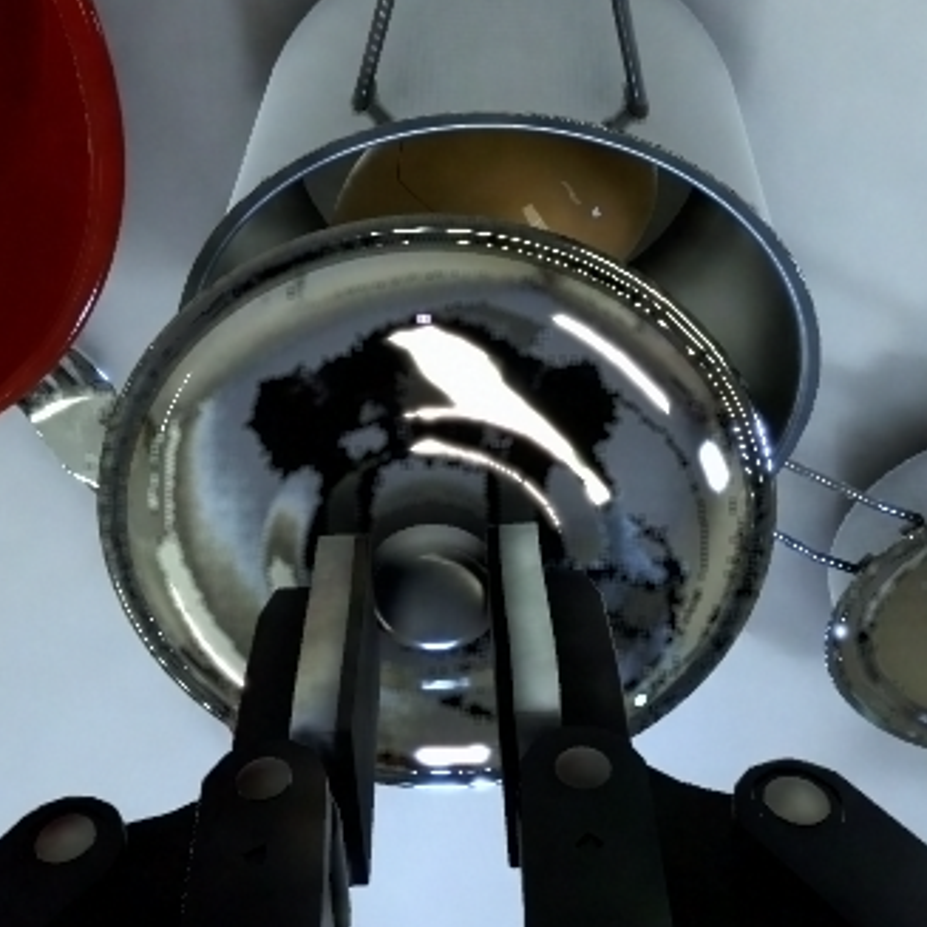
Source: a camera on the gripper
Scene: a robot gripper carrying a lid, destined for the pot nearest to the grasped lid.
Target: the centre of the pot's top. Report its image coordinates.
[489, 385]
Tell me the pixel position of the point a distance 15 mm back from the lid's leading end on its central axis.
[433, 598]
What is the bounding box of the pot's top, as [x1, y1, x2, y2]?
[175, 113, 822, 586]
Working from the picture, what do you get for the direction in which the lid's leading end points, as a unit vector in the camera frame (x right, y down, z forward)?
[0.04, -0.36, 0.93]
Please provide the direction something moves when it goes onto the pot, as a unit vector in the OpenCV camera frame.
[0.09, -0.59, 0.80]
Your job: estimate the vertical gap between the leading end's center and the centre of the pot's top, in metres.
0.021 m
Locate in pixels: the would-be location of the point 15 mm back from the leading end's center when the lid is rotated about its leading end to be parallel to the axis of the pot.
[427, 619]
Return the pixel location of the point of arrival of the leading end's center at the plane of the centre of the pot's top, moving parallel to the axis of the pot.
[440, 421]
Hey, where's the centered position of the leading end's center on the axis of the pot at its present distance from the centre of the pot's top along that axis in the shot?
[487, 492]
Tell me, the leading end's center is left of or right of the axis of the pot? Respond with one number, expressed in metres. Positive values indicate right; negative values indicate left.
-0.007
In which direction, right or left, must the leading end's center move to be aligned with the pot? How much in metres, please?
Right, 0.007 m
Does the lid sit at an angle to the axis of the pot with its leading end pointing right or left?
Left
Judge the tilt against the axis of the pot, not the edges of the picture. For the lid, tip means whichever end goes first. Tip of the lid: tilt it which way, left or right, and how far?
3° to the right
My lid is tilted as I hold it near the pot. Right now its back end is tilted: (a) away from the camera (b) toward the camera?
b
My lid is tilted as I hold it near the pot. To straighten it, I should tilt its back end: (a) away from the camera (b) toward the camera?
a
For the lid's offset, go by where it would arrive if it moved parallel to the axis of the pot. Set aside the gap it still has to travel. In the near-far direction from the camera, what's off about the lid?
It's too far from the camera.
